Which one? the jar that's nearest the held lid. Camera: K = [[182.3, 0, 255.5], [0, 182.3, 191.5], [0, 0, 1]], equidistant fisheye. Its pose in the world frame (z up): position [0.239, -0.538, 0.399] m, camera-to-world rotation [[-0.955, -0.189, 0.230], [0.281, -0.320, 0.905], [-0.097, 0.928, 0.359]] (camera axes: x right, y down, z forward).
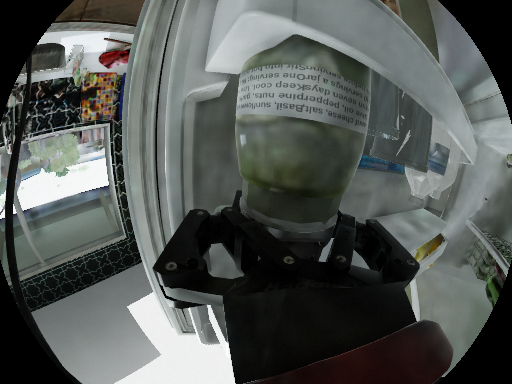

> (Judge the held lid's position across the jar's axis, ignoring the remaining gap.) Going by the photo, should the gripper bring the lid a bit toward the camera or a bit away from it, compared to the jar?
A bit toward the camera, 6.3 mm.
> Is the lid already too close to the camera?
No
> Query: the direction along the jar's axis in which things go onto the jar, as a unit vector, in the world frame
[0.00, 0.00, -1.00]
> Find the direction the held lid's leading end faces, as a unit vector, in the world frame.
[-0.01, -0.01, -1.00]
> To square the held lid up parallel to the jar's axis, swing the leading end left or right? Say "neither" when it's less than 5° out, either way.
neither
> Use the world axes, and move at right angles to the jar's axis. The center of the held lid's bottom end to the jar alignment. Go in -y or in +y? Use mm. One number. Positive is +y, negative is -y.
-6.3
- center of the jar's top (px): (290, 199)
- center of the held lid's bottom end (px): (289, 203)
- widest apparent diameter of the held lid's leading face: 100 px
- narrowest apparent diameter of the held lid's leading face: 43 px
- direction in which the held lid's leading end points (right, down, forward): [0.10, -0.92, -0.37]
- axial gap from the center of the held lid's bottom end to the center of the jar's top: 6.2 mm
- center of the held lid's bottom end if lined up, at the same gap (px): (288, 207)
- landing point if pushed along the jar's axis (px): (291, 196)
